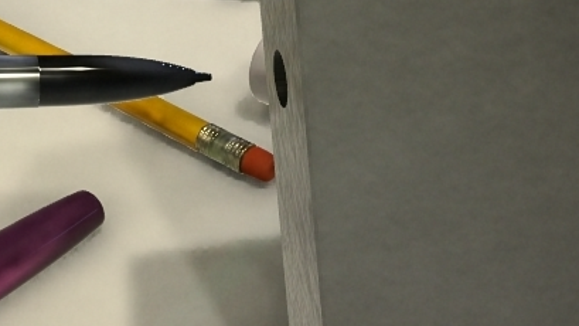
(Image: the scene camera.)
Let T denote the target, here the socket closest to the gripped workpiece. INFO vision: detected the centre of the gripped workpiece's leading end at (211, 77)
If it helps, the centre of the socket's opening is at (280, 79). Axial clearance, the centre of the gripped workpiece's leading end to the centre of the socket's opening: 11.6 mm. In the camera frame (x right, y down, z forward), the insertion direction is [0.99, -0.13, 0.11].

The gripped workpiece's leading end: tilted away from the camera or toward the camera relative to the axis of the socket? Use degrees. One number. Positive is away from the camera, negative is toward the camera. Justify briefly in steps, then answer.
If it were straight, the gripped workpiece would be seen about 81° from end-on
It's seen about 76° from end-on
Its rear end leans 81 - 76 = 5° toward the camera, so its leading end points away from the camera
=> 5

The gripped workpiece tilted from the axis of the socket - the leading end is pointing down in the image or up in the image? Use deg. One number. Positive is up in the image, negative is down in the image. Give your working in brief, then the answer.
Leading end at (211, 77)
30 mm back along its center line: (27, 81)
If it were straight, that would be at (28, 100)
The difference has a component of 19.2 px up in the image
At about 6.25 px/mm, that's 19.2 / 6.25 = 3.1 mm
Its rear end leans asin(3.1 / 30) = 6° that way, so its leading end points down in the image
=> -6

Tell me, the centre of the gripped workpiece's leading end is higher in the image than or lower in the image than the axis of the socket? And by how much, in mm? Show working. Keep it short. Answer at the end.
Leading end at (211, 77), socket at (280, 79)
Gap along the axis ≈ 11.6 mm
Pushed straight in, it lands at (279, 68)
Its miss has a component of 10.9 px up in the image
Scale that way ≈ 6.07 px/mm
Offset = 10.9 / 6.07 = 1.8 mm
=> Higher, 1.8 mm
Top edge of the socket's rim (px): (276, 49)
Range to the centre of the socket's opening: 21.3 cm
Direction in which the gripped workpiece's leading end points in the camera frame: [0.98, -0.03, 0.19]
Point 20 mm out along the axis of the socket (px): (161, 94)
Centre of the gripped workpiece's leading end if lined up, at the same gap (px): (211, 88)
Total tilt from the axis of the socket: 8°
